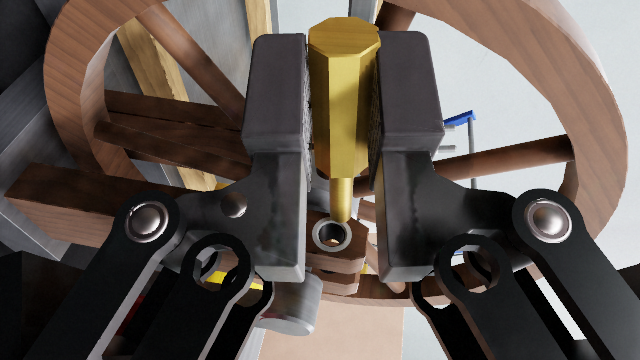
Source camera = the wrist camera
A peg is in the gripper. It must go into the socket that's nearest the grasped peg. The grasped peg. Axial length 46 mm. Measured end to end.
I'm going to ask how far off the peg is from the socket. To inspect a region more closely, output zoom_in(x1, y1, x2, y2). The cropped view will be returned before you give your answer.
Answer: zoom_in(260, 100, 440, 280)
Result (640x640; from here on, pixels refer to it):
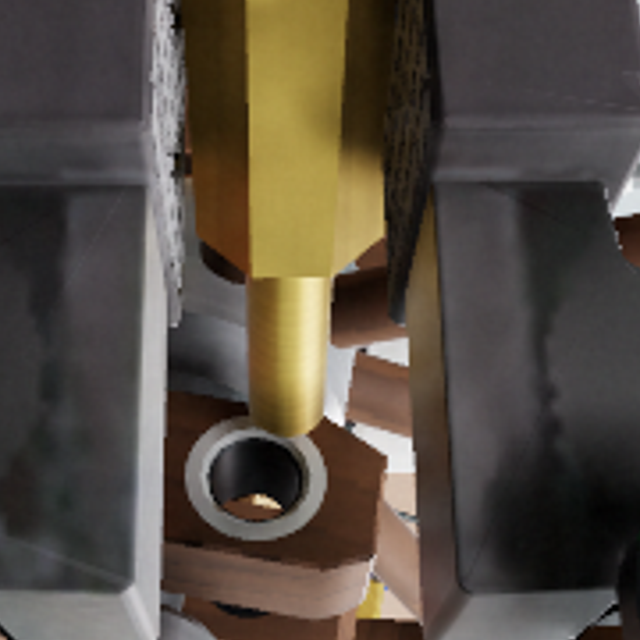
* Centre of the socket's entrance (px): [255, 477]
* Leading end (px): [286, 411]
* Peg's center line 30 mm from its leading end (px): [292, 71]
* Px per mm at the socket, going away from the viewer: 13.8
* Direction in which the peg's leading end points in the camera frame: [0.03, 0.62, 0.78]
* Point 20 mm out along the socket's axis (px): [260, 288]
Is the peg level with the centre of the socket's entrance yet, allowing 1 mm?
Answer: Yes
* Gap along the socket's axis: 0.4 mm
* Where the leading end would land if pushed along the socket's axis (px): [286, 415]
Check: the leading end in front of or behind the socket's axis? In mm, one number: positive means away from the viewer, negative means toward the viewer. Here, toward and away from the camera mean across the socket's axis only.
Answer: 4.7
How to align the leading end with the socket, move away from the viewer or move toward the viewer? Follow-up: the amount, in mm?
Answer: Toward, 4.7 mm
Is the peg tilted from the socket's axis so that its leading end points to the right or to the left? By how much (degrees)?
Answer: Right, 1 degree
